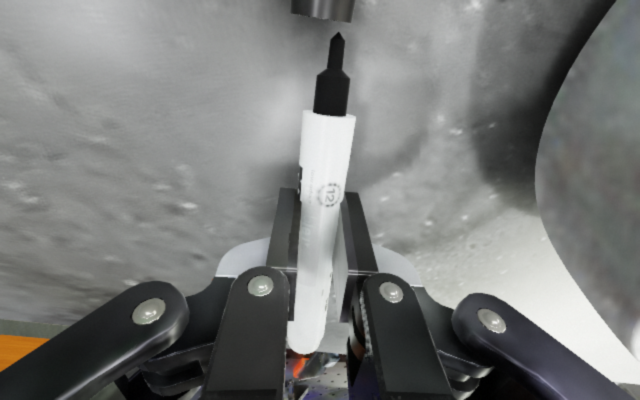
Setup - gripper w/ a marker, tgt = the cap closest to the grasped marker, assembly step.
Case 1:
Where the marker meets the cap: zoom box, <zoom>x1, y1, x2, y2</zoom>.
<zoom>260, 0, 420, 160</zoom>
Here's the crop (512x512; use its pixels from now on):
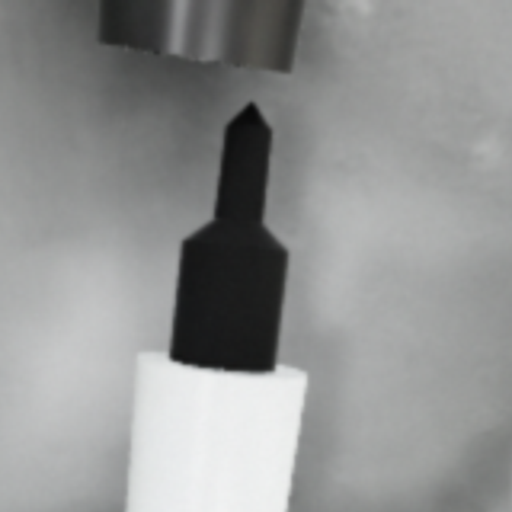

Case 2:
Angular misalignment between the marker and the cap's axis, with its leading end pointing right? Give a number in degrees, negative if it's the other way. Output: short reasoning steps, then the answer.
Leading end at (252, 100)
30 mm back along its center line: (211, 461)
If it were straight, that would be at (202, 445)
The difference has a component of 9.0 px right
At about 10.04 px/mm, that's 9.0 / 10.04 = 0.9 mm
Its back end leans asin(0.9 / 30) = 2° that way, so its leading end points left
=> -2

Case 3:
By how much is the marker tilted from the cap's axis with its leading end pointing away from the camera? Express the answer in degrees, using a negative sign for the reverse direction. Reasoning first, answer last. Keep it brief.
If it were straight, the marker would be seen about 91° from end-on
It's seen about 81° from end-on
Its back end leans 91 - 81 = 10° towards the camera, so its leading end points away from the camera
=> 10
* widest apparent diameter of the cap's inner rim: 131 px
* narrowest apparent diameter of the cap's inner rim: 1 px
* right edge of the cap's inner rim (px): (260, 69)
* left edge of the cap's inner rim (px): (129, 48)
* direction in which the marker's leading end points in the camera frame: [0.10, -0.91, -0.41]
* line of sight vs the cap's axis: 90°
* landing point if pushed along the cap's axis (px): (257, 68)
